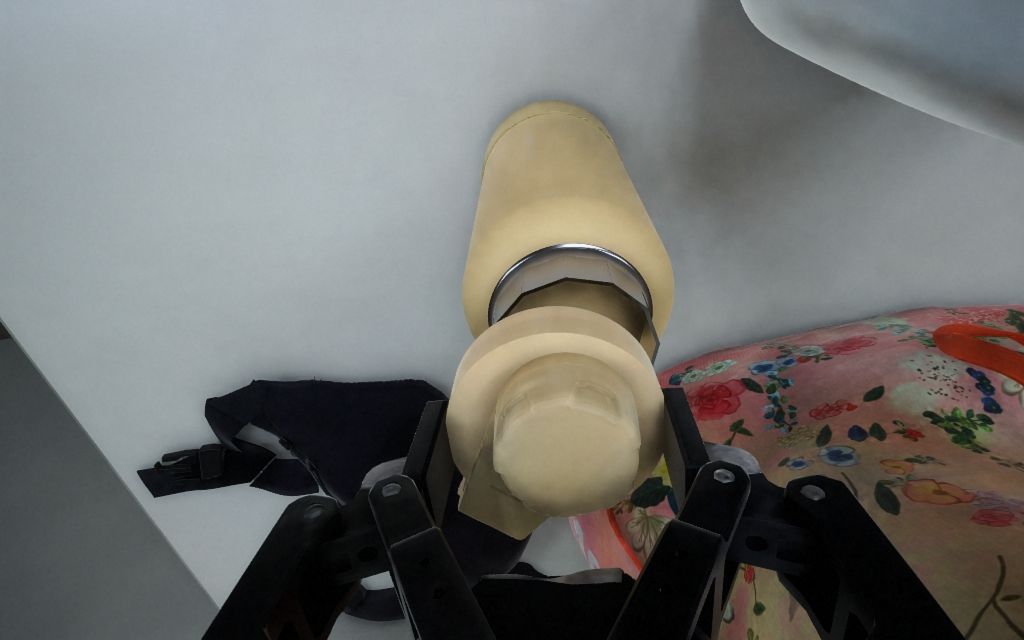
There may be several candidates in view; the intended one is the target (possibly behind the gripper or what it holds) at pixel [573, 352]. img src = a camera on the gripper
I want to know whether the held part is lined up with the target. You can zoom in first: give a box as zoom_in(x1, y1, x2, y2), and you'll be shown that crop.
zoom_in(370, 210, 760, 600)
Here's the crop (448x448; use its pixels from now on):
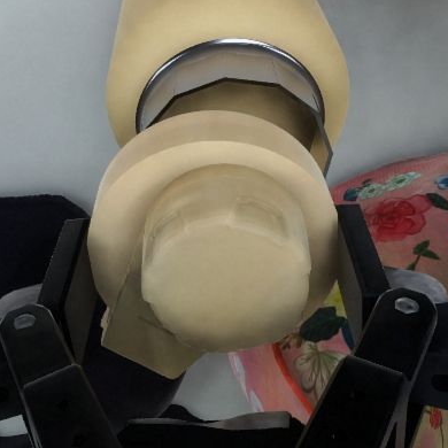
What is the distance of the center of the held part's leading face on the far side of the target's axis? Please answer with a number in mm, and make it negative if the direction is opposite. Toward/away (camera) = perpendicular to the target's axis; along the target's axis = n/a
3
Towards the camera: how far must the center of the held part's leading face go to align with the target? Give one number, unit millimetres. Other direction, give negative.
3
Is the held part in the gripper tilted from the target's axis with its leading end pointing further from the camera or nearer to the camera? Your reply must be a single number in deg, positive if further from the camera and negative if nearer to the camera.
6
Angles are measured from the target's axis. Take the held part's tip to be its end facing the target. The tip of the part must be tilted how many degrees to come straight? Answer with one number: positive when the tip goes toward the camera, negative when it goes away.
+6°
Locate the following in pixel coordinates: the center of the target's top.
x=233, y=163
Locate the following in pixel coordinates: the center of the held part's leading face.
x=211, y=216
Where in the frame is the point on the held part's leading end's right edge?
x=330, y=207
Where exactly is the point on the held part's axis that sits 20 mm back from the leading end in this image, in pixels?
x=213, y=256
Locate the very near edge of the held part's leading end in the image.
x=200, y=109
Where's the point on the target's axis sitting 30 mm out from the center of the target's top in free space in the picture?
x=240, y=223
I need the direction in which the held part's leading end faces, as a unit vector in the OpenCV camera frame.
[0.04, -0.42, 0.91]
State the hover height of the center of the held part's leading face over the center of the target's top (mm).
22
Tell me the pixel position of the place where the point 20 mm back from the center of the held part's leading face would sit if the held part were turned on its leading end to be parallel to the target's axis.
x=214, y=263
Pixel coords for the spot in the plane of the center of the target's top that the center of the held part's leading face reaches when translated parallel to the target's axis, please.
x=208, y=173
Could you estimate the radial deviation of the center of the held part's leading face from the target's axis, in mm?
9
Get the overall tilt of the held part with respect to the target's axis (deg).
6
